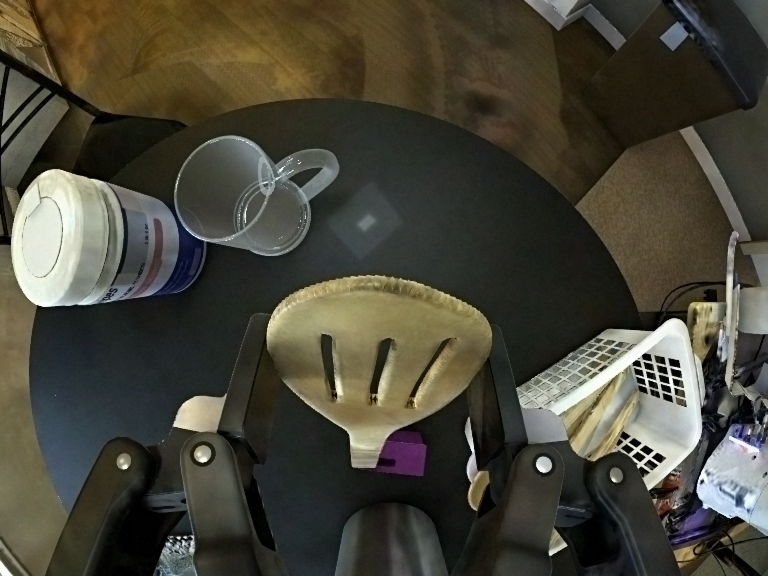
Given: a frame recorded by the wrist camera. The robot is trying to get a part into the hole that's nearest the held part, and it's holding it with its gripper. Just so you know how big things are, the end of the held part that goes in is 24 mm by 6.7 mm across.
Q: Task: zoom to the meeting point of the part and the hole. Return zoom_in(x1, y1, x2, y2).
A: zoom_in(310, 410, 420, 520)
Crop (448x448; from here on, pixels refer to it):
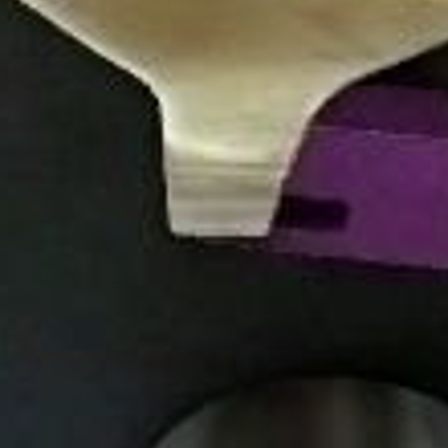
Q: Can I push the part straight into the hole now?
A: Not yet. Tilt the part's back end 6 degrees to the left and 11 degrees toward the bottom of the picture, pivoting on its leading end. Roll it 7 degrees clockwise, as seen from its back end. Shift the part 18.0 mm to the right and 2.5 mm toward the top of the picture. Then guide it straight in.
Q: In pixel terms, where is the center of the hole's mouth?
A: (295, 212)
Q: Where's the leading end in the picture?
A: (219, 223)
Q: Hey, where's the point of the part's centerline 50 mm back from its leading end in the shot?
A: (225, 198)
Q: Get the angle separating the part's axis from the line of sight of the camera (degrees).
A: 6 degrees
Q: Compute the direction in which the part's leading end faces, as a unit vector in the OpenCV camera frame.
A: [-0.08, 0.57, 0.82]
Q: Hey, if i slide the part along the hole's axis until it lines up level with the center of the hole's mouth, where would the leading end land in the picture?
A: (221, 221)
